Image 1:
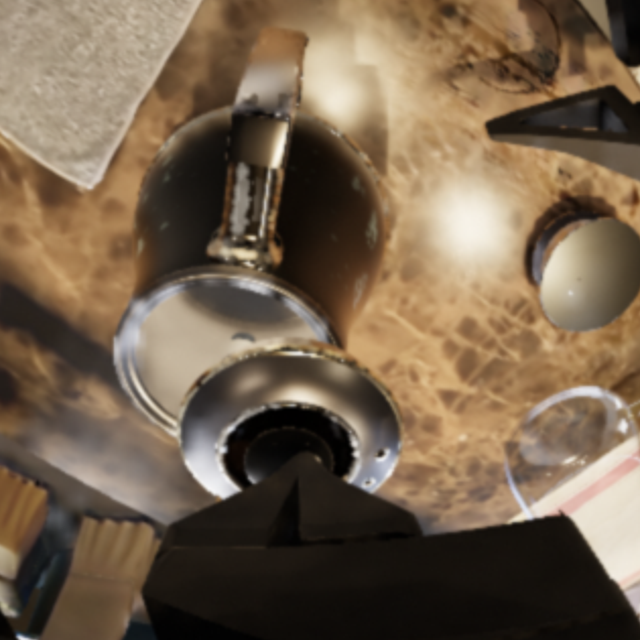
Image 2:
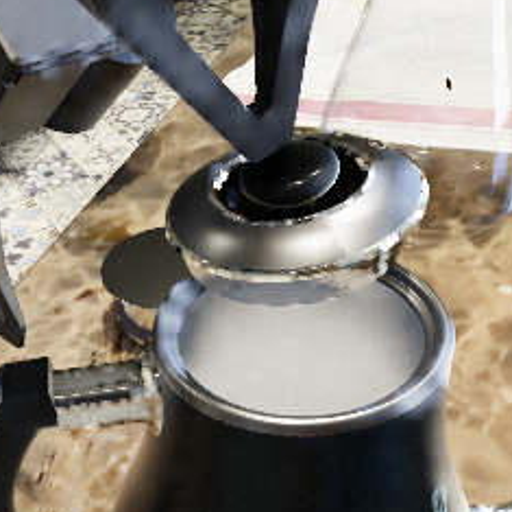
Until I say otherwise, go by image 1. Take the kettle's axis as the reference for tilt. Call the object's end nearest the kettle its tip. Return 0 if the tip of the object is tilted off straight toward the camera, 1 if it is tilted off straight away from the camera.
1
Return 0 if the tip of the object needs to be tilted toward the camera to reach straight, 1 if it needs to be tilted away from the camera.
0
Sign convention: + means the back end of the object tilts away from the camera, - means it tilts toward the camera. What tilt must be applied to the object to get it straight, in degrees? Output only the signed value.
+6
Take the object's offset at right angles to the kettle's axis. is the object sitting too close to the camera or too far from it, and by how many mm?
too far from the camera, 4 mm
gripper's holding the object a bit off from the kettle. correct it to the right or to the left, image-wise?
to the left
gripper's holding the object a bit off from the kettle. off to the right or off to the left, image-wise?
to the right
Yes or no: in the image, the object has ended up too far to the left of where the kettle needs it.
No
